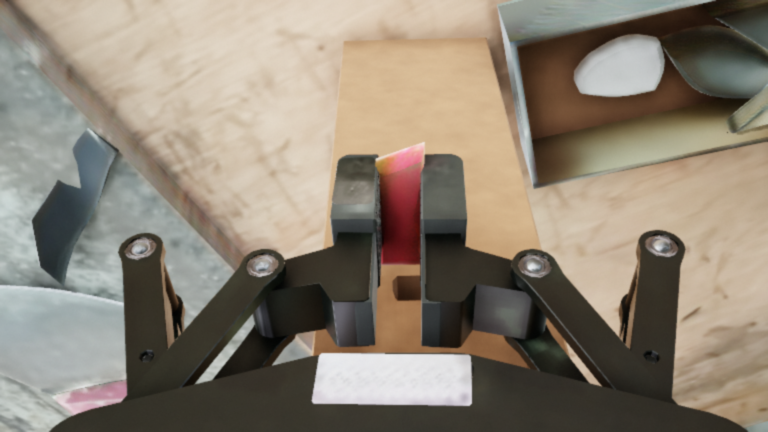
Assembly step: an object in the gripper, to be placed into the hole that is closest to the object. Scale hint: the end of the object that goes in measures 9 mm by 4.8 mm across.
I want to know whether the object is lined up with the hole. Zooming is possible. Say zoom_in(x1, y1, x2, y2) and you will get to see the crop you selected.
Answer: zoom_in(290, 170, 540, 420)
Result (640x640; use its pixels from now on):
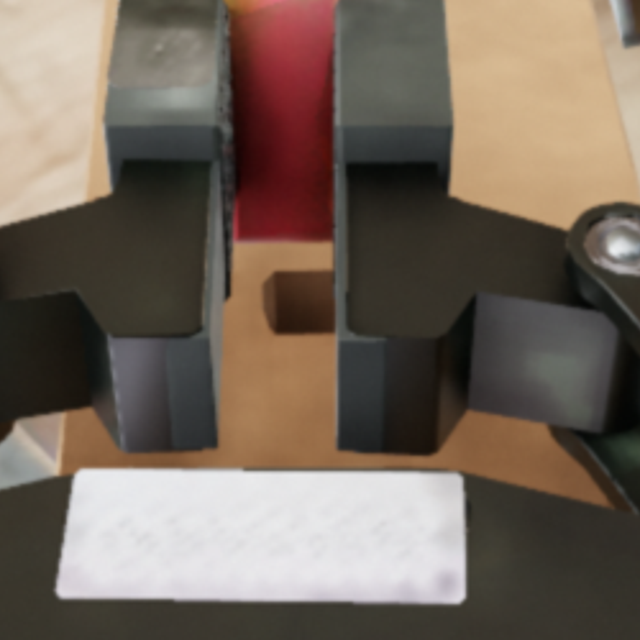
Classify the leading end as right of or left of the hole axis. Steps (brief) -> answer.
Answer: Leading end at (285, 235), hole at (333, 301)
Gap along the axis ≈ 11.7 mm
Pushed straight in, it lands at (287, 339)
Its miss has a component of 46.1 px left
Scale that way ≈ 11.81 px/mm
Offset = 46.1 / 11.81 = 3.9 mm
Answer: Left
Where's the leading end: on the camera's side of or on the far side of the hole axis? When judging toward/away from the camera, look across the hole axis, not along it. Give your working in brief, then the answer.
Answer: Leading end at (285, 235), hole at (333, 301)
Gap along the axis ≈ 11.7 mm
Pushed straight in, it lands at (287, 339)
Its miss has a component of 37.8 px towards the camera
Scale that way ≈ 8.32 px/mm
Offset = 37.8 / 8.32 = 4.5 mm
Answer: Camera's side
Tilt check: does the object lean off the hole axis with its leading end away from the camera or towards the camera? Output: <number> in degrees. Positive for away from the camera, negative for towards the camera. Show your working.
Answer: If it were straight, the object would be seen about 48° from end-on
It's seen about 51° from end-on
Its back end leans 51 - 48 = 3° away from the camera, so its leading end points towards the camera
Answer: -3
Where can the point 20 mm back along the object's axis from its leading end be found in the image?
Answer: (280, 25)
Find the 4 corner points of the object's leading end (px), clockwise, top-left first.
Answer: (232, 217), (339, 217), (340, 252), (230, 253)
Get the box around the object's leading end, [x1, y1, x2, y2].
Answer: [230, 217, 340, 253]
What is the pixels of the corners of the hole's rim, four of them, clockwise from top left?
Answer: (262, 271), (400, 268), (406, 332), (263, 335)
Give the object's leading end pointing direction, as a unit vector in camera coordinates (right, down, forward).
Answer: [0.03, 0.81, 0.59]
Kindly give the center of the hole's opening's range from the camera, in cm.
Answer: 16.1 cm
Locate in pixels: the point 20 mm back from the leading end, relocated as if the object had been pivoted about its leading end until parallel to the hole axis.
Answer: (282, 31)
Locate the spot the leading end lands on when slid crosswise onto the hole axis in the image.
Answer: (333, 197)
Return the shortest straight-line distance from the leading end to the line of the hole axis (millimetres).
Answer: 6.0 mm
